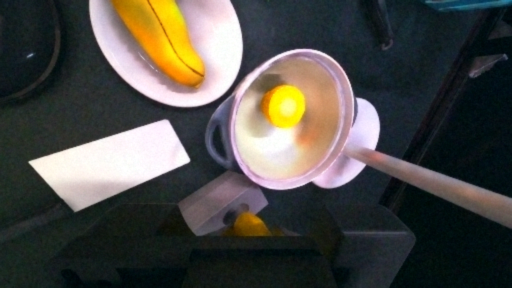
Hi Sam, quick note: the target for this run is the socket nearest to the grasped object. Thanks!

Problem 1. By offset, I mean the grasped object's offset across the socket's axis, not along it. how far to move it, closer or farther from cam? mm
farther, 4.2 mm

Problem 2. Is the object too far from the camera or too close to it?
Too close to the camera, by 4.2 mm.

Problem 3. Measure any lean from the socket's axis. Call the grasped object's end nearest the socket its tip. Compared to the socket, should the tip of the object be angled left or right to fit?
Left.

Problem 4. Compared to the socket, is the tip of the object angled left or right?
Right.
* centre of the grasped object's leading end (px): [243, 213]
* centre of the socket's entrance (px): [236, 214]
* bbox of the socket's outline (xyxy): [222, 203, 249, 225]
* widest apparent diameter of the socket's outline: 31 px
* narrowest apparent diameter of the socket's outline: 15 px
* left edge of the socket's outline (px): [223, 223]
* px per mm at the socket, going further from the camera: 0.5
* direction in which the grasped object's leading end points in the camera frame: [-0.33, -0.56, 0.76]
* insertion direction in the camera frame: [-0.52, -0.49, 0.70]
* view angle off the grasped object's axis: 61°
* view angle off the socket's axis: 61°
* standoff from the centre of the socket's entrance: 6.1 mm
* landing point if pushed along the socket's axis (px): [240, 209]
